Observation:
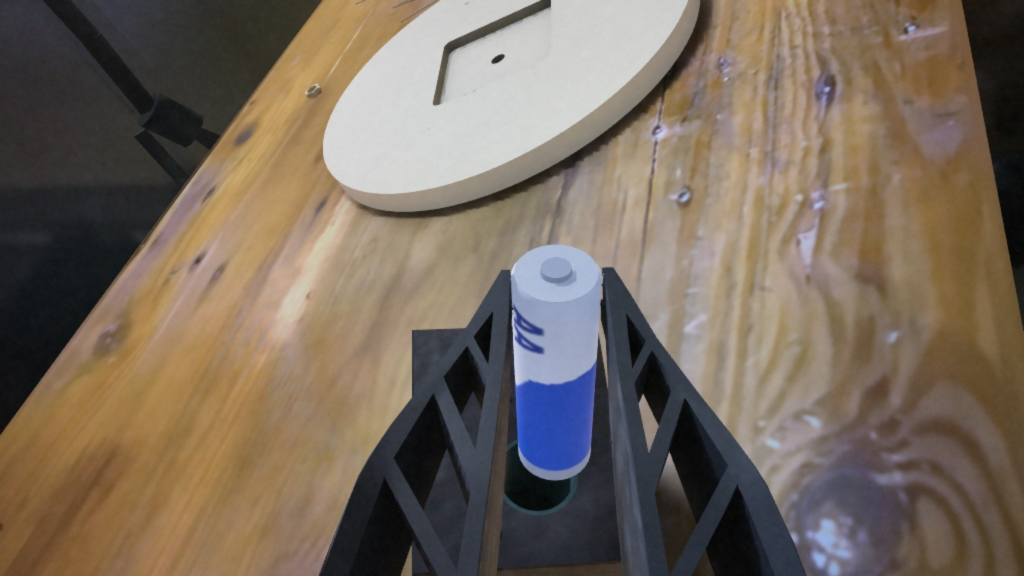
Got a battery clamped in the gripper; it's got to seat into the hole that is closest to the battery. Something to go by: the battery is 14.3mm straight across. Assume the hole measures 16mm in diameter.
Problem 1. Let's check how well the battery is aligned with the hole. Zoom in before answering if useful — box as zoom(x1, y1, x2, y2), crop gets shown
zoom(400, 260, 690, 550)
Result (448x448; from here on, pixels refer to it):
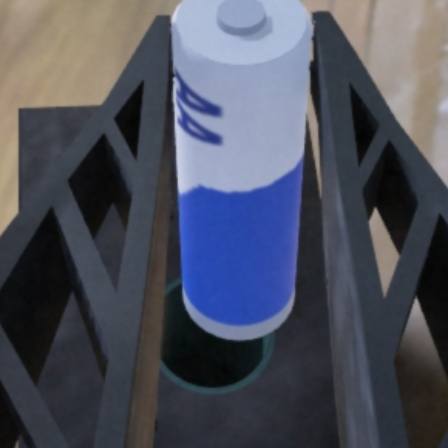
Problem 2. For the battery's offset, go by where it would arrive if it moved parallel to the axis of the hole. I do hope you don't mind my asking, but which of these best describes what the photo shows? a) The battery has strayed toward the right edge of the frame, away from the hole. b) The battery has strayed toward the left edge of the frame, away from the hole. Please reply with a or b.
a
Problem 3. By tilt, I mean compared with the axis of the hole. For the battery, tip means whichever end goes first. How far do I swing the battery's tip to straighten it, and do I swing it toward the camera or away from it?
9°, away from the camera
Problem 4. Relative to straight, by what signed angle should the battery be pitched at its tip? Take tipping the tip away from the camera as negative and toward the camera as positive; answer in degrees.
-9°
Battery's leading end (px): (238, 296)
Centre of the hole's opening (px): (210, 330)
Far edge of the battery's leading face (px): (248, 251)
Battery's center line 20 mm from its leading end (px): (239, 199)
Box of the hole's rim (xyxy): [152, 277, 268, 387]
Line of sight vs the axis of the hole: 23°
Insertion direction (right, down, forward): [-0.05, 0.58, 0.81]
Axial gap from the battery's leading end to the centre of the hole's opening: 12.2 mm
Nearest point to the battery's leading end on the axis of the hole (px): (217, 294)
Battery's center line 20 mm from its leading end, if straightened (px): (254, 225)
